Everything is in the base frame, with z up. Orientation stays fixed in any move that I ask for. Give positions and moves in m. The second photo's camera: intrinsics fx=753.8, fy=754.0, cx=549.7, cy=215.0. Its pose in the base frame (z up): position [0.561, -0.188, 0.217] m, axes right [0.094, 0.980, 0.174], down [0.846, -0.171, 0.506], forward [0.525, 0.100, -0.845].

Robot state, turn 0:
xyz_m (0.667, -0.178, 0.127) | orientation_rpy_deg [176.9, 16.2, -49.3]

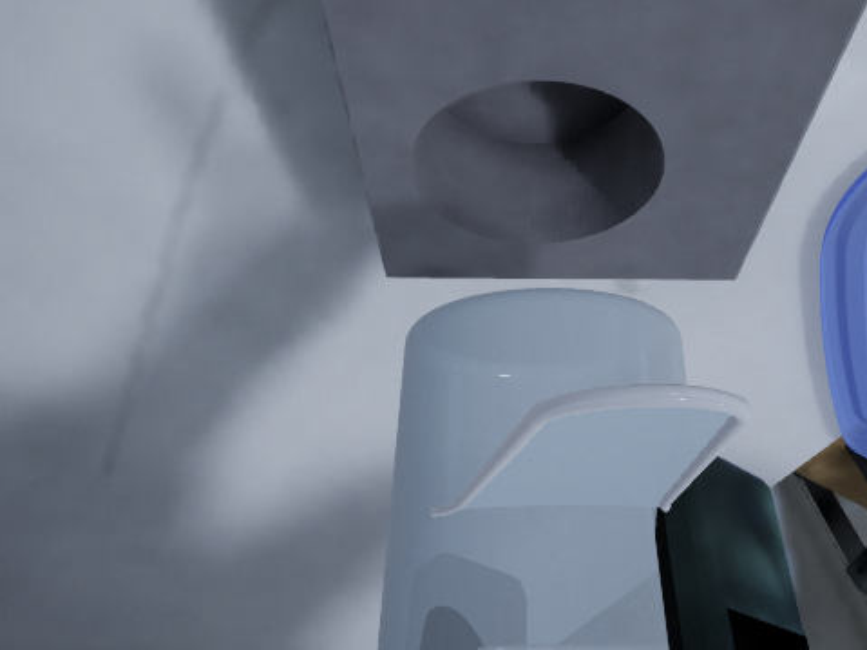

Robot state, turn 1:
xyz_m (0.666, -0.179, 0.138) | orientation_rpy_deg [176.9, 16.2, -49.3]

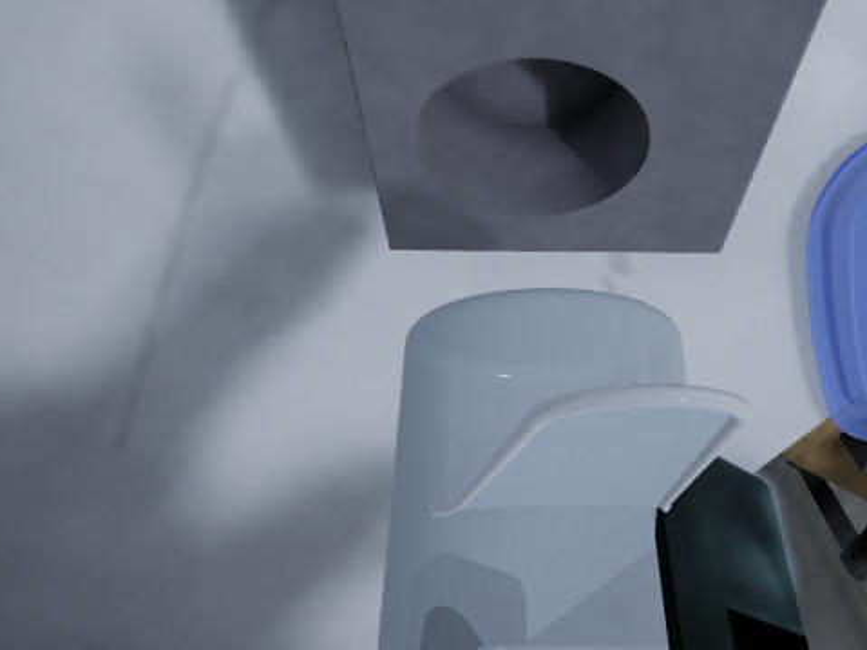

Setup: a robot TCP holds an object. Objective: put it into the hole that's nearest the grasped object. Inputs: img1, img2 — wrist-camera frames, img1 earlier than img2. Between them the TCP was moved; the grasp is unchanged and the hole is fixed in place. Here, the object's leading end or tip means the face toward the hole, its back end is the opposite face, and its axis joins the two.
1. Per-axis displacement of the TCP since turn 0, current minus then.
(-0.001, -0.001, 0.011)
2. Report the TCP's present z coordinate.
0.138 m
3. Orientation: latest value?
[176.9, 16.2, -49.3]
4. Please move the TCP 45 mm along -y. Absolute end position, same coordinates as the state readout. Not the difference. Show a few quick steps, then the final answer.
Now at (0.666, -0.179, 0.138)
Move by (0.000, -0.045, 0.000)
x: 0.666 + 0.000 = 0.666
y: -0.179 - 0.045 = -0.224
z: 0.138 + 0.000 = 0.138
Final answer: (0.666, -0.224, 0.138)
